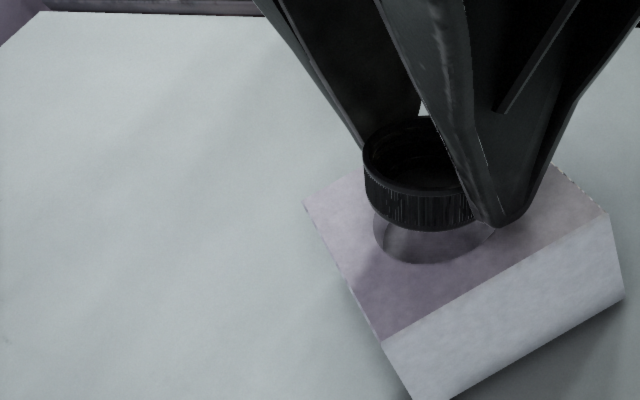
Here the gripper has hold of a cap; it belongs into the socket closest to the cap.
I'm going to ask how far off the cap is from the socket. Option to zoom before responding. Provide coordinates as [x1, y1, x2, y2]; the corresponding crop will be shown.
[360, 110, 590, 340]
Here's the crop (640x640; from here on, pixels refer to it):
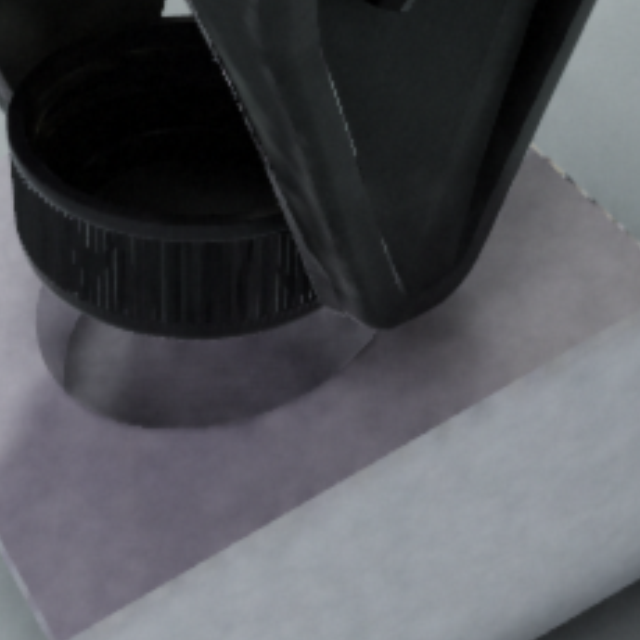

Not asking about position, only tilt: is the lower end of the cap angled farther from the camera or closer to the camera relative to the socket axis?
Closer

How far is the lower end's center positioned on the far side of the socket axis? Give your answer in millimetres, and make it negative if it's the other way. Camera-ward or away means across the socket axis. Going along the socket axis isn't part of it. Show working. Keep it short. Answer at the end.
Lower end at [194, 237], socket at [215, 278]
Gap along the axis ≈ 5.5 mm
Pushed straight in, it lands at [213, 280]
Its miss has a component of 1.0 px closer to the camera
Scale that way ≈ 8.27 px/mm
Offset = 1.0 / 8.27 = 0.1 mm
=> -0.1

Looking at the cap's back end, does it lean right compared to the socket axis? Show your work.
Lower end at [194, 237]
10 mm back along its center line: [195, 138]
If it were straight, that would be at [159, 153]
The difference has a component of 39.4 px right
At about 12.59 px/mm, that's 39.4 / 12.59 = 3.1 mm
Its back end leans asin(3.1 / 10) = 18° that way, so its lower end points left
=> Yes

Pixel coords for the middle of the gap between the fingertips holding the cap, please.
[154, 205]

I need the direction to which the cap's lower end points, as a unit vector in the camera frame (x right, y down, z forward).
[0.08, 0.79, 0.60]

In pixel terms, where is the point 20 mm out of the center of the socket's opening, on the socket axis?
[144, 111]

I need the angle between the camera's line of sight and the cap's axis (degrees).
53°
